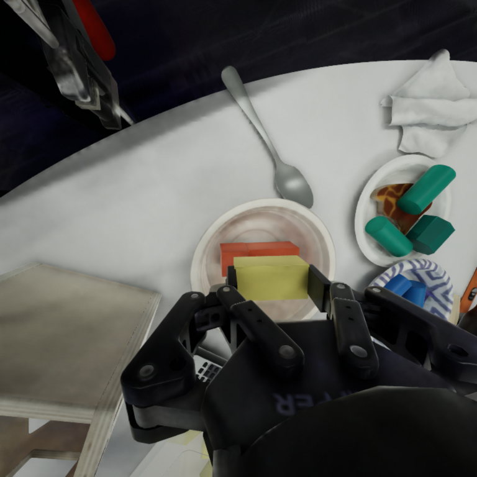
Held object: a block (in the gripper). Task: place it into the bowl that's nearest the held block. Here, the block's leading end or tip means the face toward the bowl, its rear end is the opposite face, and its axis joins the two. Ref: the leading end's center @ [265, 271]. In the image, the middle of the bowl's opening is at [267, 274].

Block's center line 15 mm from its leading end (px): [268, 276]
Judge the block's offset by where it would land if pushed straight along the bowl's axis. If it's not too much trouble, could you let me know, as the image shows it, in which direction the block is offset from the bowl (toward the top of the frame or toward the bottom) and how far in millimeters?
Toward the top of the frame, 10.4 mm
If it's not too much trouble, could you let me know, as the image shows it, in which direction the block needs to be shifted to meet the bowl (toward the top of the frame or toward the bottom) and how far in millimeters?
Toward the bottom of the frame, 10.4 mm
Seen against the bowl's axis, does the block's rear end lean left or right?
Left
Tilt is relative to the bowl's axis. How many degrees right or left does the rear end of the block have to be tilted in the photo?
7° right.
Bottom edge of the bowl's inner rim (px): [265, 334]
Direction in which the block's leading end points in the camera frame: [-0.05, -0.18, 0.98]
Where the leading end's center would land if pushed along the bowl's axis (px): [261, 265]
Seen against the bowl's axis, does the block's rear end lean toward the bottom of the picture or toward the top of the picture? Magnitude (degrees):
2 degrees up
